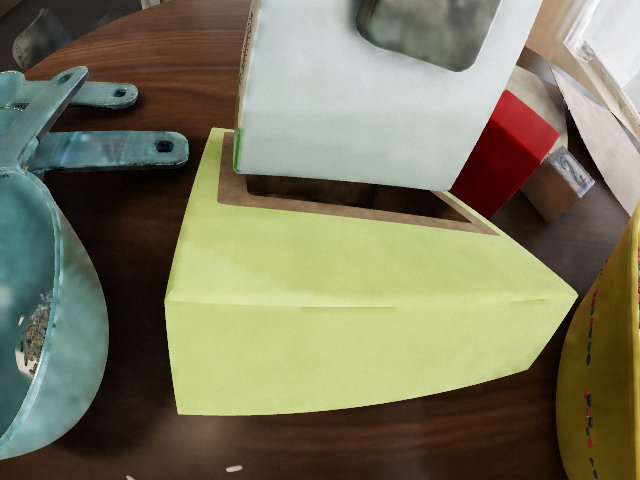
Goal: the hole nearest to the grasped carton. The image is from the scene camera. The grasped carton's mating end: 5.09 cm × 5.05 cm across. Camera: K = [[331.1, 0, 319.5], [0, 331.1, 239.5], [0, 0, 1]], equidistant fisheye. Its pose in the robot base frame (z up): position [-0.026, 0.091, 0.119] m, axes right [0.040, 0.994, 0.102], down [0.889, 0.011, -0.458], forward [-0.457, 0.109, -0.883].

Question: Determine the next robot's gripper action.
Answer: Tilt the grasped carton's back end 2° left and 17° to the far side, pivoting on its leading end. Shift the grasped carton 5.7 mm right. Then slide it straight in.

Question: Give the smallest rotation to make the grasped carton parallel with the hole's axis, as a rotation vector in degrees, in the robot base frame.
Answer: [-2, -17, 2]

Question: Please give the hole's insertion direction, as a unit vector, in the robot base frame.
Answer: [0.56, -0.16, -0.81]

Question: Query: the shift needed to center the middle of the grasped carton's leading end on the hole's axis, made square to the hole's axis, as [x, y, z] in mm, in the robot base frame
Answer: [2.1, 5.4, 0.4]

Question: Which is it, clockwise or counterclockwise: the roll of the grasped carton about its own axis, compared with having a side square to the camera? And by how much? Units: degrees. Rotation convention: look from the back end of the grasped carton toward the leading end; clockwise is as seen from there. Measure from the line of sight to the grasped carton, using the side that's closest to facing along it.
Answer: 19° counterclockwise

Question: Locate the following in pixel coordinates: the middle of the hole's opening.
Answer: [341, 170]

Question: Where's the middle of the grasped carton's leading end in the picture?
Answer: [329, 129]

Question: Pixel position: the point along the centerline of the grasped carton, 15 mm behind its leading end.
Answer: [344, 77]

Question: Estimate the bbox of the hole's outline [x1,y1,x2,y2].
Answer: [240, 135, 473, 223]

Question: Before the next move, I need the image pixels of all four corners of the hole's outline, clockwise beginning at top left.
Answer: [240, 135], [386, 159], [473, 223], [247, 195]

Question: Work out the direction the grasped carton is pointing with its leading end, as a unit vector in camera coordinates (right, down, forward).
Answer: [-0.23, 0.70, 0.68]

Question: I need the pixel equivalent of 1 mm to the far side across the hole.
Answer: 0.9

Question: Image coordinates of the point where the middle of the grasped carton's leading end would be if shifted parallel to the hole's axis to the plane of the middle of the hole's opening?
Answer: [321, 164]

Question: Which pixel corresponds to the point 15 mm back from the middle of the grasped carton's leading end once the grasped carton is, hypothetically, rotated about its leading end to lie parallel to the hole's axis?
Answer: [342, 75]
